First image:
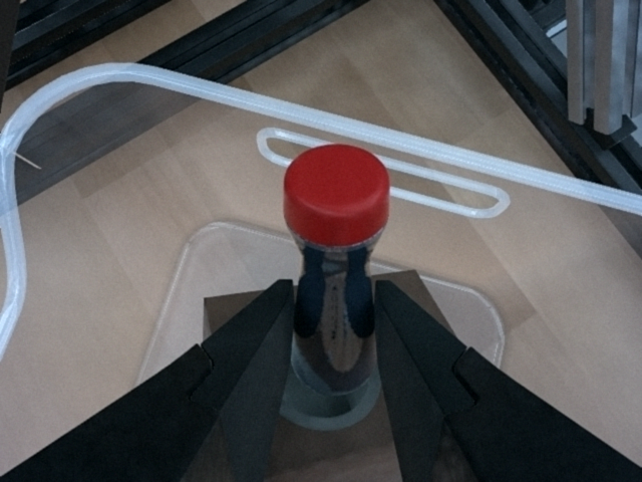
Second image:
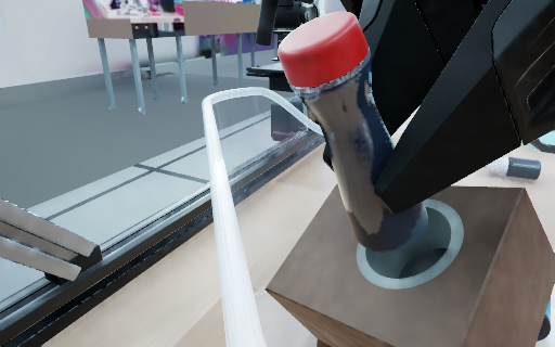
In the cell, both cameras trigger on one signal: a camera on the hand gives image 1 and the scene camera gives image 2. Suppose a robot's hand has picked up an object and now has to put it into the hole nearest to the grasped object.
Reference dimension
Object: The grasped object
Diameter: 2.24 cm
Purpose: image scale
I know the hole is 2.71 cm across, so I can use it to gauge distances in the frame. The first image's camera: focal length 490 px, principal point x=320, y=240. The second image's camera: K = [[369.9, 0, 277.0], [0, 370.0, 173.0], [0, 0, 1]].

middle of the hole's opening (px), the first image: x=320, y=370
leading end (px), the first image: x=333, y=355
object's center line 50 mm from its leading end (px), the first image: x=335, y=226
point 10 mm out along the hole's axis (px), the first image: x=326, y=349
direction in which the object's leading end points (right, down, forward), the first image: [0.01, 0.65, 0.76]
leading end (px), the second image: x=389, y=223
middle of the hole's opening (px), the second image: x=405, y=240
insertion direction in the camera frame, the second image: [0.59, 0.69, 0.42]
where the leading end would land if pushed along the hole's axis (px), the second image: x=399, y=237
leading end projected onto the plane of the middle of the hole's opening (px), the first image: x=328, y=370

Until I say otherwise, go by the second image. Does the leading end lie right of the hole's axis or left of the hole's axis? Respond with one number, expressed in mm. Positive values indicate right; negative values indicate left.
-1.0

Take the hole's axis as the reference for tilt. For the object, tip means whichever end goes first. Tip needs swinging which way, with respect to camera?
Toward the camera.

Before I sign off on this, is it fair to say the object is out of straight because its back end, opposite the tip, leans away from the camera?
No

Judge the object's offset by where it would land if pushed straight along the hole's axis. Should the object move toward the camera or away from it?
toward

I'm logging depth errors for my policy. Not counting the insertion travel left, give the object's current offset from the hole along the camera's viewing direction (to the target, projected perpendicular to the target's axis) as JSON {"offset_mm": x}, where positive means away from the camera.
{"offset_mm": 2.2}

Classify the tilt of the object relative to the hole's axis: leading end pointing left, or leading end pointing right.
left

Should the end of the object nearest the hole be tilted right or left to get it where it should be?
right
